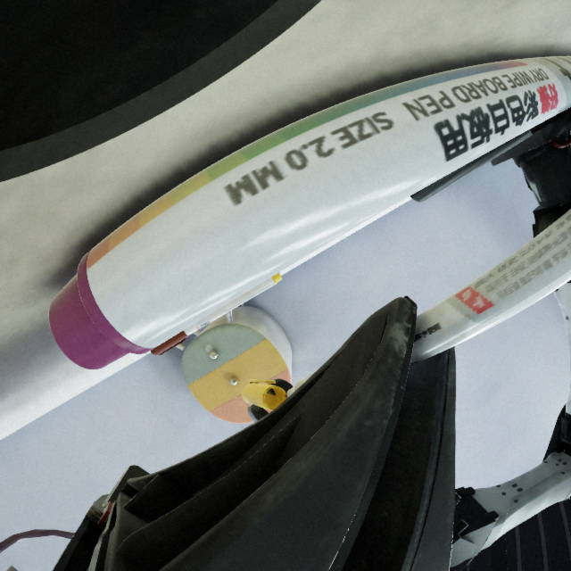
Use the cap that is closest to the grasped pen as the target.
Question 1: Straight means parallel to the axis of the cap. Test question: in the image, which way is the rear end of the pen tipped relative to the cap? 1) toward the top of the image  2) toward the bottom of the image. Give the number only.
1

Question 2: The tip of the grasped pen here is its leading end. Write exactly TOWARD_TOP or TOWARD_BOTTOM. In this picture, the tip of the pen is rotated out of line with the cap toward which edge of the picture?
TOWARD_BOTTOM

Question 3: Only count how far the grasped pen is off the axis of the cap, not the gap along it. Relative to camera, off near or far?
Far

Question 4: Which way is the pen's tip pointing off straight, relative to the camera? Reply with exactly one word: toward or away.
toward

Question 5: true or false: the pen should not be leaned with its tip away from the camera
false

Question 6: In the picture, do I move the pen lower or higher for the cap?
Move it lower in the picture.
